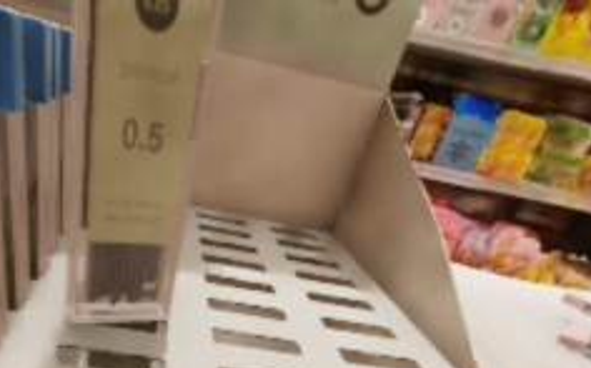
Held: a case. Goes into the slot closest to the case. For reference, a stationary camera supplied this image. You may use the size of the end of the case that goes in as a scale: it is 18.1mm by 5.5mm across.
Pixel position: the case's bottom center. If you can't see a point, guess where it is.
(118, 315)
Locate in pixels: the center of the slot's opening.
(120, 320)
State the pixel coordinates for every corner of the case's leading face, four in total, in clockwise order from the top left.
(64, 308), (159, 306), (169, 321), (70, 324)
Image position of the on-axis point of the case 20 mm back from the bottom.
(130, 200)
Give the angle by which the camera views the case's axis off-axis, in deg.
61.1 deg
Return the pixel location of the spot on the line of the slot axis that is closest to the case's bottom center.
(120, 314)
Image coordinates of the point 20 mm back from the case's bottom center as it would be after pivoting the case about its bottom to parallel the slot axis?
(130, 199)
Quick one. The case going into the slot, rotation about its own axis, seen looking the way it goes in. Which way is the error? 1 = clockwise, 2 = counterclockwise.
2
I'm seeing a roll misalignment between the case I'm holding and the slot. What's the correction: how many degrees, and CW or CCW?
21.4° CW
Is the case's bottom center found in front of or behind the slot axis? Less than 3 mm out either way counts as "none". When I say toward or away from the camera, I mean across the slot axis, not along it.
none
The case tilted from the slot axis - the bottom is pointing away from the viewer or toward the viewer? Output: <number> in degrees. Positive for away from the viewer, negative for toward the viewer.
1.7
